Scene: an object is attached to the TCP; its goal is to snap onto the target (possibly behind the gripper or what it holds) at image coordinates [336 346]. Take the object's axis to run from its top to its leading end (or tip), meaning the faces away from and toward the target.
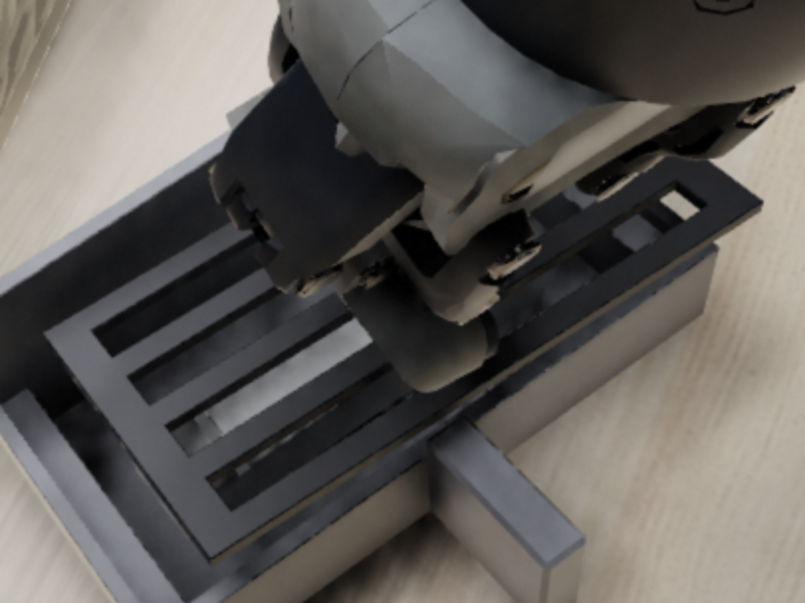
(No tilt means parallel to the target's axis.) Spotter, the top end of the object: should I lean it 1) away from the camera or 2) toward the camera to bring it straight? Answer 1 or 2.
2
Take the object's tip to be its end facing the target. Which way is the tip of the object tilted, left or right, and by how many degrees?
Left, 3 degrees
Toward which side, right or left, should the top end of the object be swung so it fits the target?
left
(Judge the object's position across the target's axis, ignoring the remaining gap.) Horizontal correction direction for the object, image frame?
left
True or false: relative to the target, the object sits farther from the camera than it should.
True
